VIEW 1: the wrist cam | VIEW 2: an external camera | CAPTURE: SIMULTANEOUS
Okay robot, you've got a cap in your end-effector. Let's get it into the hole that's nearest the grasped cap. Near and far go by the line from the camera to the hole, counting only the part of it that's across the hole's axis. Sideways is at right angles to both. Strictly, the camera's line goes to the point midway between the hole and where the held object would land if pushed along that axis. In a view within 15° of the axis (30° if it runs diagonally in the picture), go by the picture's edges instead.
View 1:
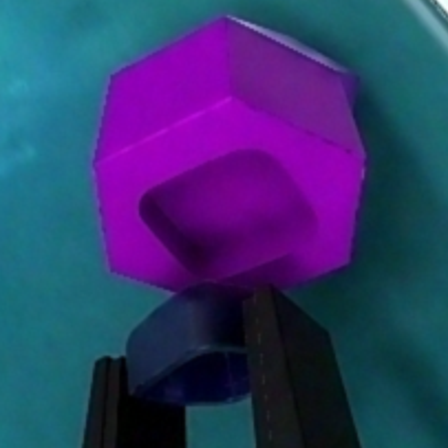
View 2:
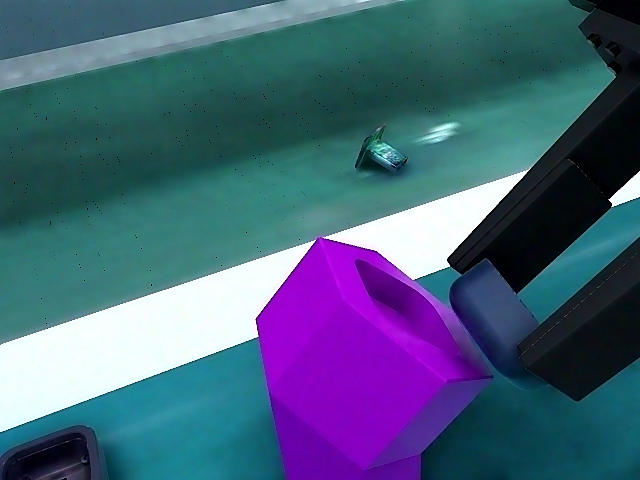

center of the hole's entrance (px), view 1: (230, 218)
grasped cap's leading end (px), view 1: (207, 307)
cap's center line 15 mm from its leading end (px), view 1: (219, 377)
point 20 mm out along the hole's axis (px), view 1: (234, 297)
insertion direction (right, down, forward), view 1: [-0.04, -0.55, 0.83]
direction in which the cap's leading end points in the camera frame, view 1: [-0.18, -0.73, 0.66]
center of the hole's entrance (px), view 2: (406, 305)
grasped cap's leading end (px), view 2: (481, 346)
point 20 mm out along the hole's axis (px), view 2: (452, 251)
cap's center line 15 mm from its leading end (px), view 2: (528, 313)
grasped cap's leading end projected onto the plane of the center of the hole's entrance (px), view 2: (467, 361)
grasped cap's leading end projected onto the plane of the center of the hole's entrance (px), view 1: (207, 286)
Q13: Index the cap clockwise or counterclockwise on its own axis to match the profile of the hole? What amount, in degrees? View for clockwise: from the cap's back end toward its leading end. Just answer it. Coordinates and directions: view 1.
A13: clockwise, 26 degrees
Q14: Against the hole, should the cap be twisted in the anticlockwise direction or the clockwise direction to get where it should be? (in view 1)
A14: clockwise
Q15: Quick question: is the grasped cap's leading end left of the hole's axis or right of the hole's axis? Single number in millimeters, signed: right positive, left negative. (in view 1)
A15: -5.5
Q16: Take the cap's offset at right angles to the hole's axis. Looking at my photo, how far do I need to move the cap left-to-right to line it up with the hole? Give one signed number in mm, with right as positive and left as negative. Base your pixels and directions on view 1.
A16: +5.5 mm
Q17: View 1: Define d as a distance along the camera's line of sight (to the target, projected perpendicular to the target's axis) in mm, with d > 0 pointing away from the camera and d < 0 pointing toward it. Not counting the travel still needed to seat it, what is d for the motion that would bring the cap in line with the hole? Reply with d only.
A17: -21.3
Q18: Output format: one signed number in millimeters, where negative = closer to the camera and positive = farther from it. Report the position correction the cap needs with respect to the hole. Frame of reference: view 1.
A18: -21.3
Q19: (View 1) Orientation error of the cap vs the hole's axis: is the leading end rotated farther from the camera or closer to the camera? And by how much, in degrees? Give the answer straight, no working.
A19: closer, 14 degrees
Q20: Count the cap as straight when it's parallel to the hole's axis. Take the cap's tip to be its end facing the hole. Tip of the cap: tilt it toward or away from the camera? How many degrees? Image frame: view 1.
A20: Away, 14°
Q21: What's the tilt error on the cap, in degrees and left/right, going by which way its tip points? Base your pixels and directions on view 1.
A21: 8° left
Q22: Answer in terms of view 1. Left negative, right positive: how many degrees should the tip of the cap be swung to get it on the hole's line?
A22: 8°
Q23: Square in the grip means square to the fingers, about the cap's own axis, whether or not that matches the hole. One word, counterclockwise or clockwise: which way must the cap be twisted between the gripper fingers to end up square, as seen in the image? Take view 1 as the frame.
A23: clockwise
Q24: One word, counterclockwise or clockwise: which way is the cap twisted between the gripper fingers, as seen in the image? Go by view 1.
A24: counterclockwise
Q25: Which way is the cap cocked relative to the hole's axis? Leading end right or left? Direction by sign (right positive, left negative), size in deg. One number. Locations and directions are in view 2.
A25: -12
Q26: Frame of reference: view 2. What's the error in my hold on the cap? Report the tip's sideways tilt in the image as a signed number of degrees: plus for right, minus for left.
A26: -12°
